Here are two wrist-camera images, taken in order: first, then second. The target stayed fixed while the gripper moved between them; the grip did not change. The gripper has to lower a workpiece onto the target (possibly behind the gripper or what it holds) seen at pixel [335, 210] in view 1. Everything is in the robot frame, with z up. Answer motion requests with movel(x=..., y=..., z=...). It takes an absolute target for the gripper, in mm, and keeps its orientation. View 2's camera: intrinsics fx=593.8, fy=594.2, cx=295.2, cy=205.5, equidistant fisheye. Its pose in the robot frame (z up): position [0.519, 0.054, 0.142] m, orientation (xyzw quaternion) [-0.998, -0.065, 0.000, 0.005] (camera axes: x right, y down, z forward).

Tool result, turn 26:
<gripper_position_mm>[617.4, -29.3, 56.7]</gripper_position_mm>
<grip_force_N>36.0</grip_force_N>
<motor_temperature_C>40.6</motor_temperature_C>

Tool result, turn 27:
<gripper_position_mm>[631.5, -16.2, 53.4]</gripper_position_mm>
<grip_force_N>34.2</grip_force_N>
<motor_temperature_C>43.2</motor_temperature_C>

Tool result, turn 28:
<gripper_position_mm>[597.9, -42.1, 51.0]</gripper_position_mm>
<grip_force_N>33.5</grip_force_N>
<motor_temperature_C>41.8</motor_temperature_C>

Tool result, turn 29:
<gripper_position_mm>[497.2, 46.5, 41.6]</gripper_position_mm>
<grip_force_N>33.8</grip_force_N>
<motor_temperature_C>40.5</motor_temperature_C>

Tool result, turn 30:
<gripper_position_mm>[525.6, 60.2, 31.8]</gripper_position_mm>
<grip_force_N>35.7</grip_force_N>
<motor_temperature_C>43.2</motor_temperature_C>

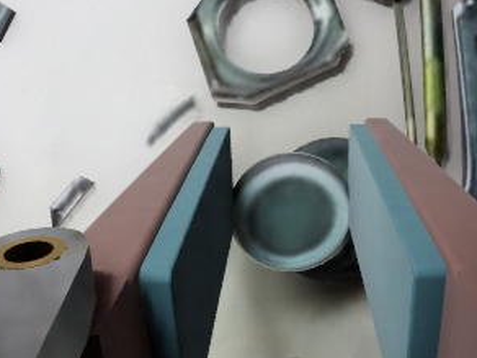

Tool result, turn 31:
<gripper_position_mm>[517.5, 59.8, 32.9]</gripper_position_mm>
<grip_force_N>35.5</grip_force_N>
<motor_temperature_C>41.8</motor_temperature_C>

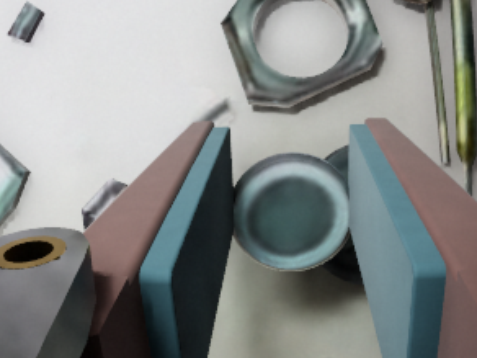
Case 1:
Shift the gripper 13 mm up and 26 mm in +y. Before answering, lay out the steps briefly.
Now at [517.5, 59.8, 32.9]
Move by [0.0, 26.0, 13.0]
x: 517.5 + 0.0 = 517.5
y: 59.8 + 26.0 = 85.8
z: 32.9 + 13.0 = 45.9
Final answer: movel(x=517.5, y=85.8, z=45.9)
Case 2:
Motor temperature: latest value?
41.8 C
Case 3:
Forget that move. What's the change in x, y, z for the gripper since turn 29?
[20.3, 13.3, -8.7]
